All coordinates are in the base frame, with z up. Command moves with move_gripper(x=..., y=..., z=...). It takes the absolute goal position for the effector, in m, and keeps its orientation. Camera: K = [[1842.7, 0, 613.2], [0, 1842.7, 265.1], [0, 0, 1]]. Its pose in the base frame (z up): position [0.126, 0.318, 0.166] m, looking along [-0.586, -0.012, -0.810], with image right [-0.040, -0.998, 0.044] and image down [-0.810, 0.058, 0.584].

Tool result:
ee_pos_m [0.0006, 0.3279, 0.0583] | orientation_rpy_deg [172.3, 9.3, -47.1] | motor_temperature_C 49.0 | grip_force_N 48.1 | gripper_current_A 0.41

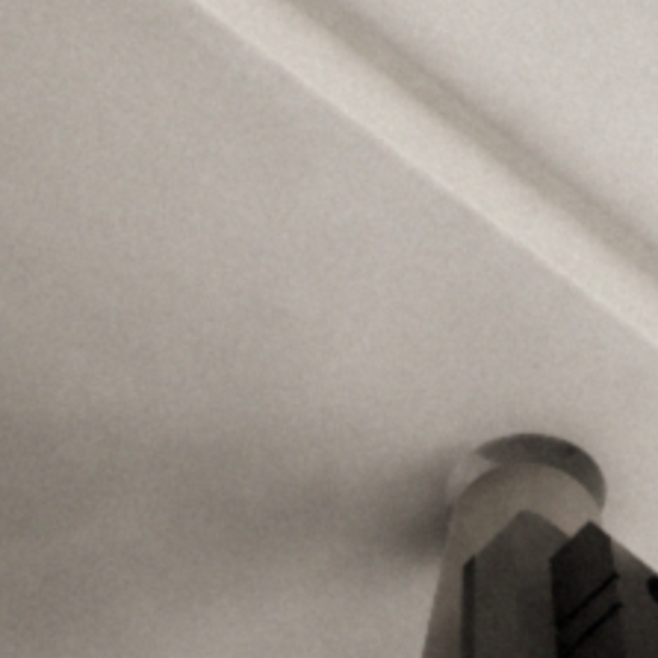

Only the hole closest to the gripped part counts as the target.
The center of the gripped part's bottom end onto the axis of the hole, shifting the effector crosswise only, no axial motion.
move_gripper(x=0.0009, y=0.3278, z=0.0583)
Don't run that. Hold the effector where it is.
move_gripper(x=0.0006, y=0.3279, z=0.0583)
